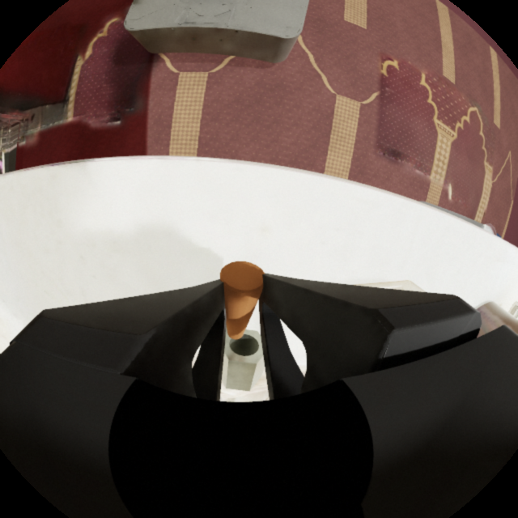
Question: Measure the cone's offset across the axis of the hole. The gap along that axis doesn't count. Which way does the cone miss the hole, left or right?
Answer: left

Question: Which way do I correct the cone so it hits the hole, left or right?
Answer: right

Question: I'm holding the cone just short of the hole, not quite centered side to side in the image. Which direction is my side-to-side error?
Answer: Leftward.

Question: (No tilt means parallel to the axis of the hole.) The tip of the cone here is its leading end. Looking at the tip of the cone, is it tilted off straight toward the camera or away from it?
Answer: Away

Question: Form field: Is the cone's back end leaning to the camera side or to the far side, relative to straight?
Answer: The back end leans 11° to the camera side.

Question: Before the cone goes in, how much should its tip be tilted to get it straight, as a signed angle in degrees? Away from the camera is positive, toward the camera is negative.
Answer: -11°
